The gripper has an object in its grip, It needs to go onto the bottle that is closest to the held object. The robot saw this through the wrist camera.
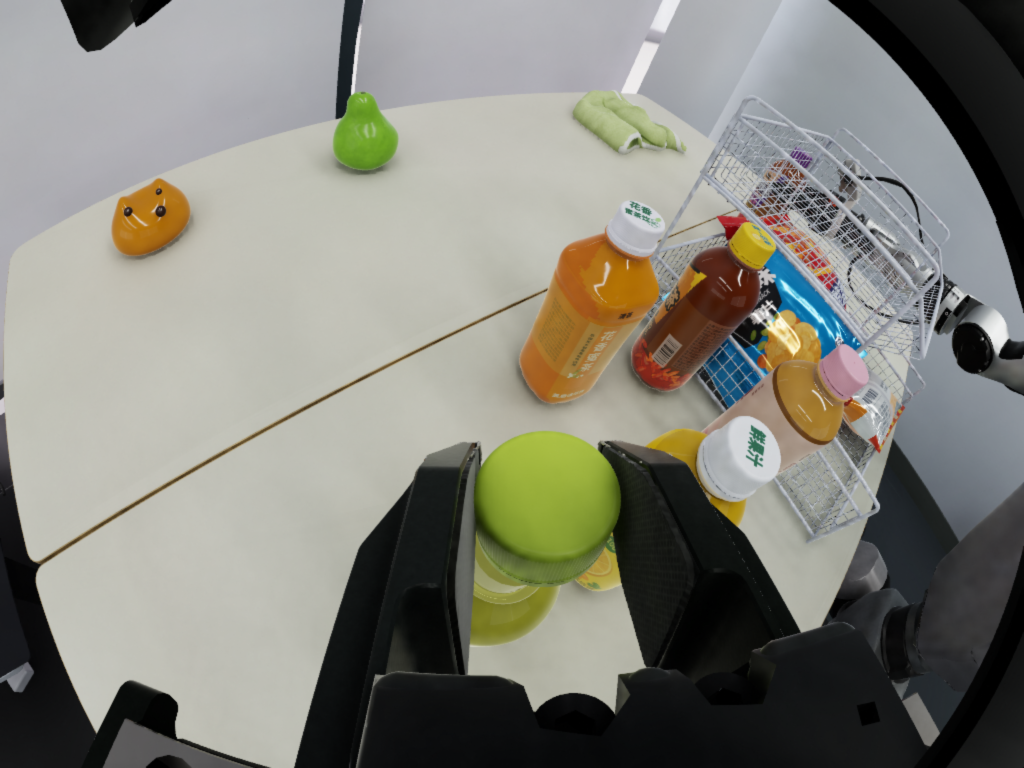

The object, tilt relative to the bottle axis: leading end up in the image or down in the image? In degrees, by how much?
8 degrees down

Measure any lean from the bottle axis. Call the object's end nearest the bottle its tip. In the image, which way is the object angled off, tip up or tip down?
Tip down

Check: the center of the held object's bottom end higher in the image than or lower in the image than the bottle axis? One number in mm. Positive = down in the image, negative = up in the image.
2

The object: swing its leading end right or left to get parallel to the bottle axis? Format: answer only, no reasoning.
left

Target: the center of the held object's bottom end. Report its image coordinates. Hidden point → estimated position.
(542, 525)

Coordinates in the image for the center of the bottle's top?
(515, 544)

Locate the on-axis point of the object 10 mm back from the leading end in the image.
(545, 507)

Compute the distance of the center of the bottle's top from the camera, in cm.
12.9 cm

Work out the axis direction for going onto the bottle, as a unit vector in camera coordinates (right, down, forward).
[-0.24, 0.53, 0.81]

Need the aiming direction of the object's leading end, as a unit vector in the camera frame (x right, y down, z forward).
[-0.01, 0.65, 0.76]

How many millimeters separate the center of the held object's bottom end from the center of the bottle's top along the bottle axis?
27 mm

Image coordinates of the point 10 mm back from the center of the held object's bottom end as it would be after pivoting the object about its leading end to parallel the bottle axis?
(556, 513)

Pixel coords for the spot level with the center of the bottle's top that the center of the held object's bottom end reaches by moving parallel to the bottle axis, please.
(513, 549)
